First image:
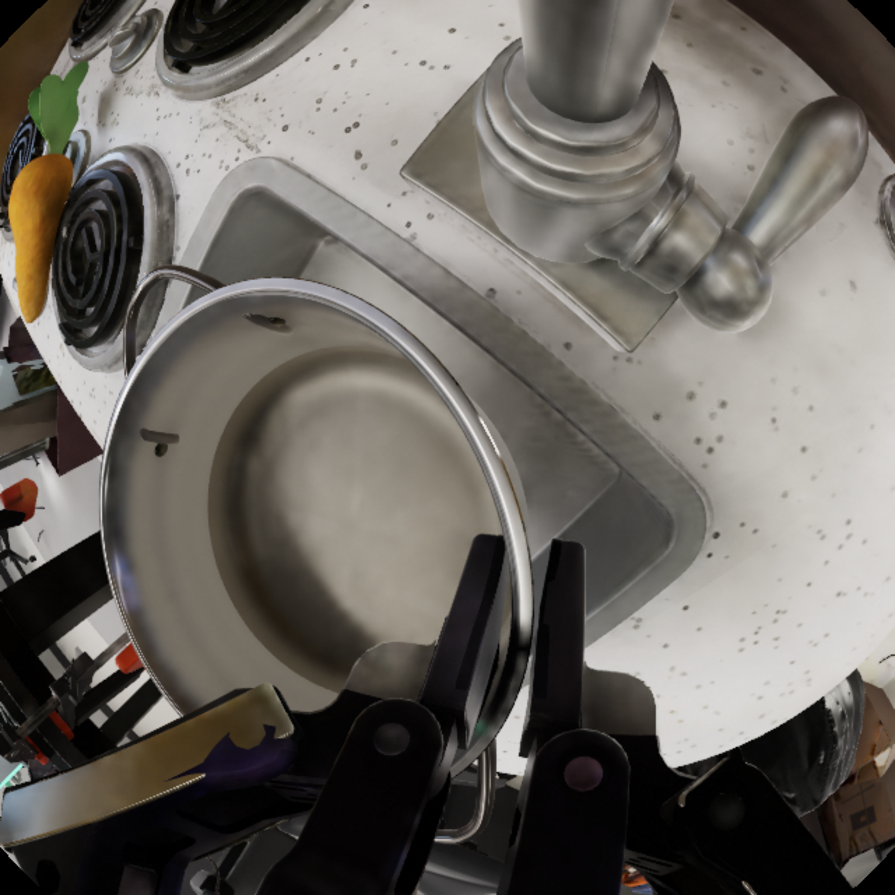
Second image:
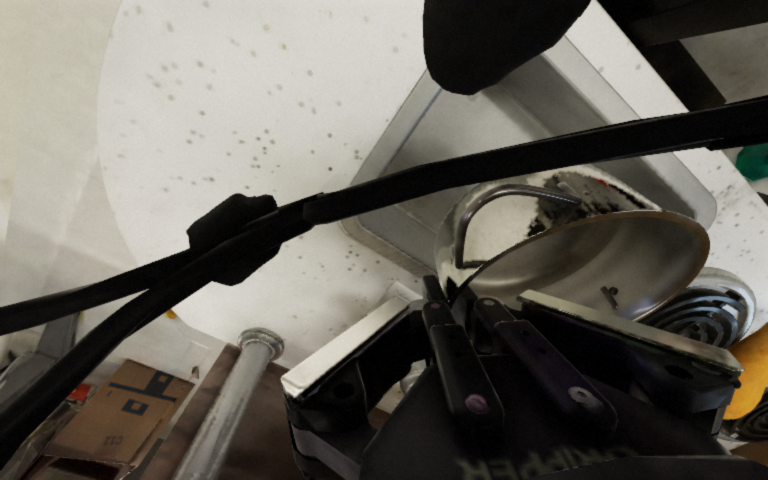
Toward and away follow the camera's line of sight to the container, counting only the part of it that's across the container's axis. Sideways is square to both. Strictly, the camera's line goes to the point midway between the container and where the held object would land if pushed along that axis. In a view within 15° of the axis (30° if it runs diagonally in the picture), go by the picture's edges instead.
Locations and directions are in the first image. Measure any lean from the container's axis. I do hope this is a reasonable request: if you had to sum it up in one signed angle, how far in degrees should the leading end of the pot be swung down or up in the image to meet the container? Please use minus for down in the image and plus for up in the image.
+14°

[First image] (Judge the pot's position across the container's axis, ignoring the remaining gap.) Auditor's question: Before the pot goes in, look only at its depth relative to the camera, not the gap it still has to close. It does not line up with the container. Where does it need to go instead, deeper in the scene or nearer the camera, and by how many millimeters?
Deeper in the scene, 11.1 mm

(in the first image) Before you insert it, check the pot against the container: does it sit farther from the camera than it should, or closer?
Closer

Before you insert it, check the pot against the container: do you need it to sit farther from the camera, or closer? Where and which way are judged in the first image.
Farther

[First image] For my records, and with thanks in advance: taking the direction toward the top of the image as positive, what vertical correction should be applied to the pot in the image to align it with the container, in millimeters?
+14.4 mm
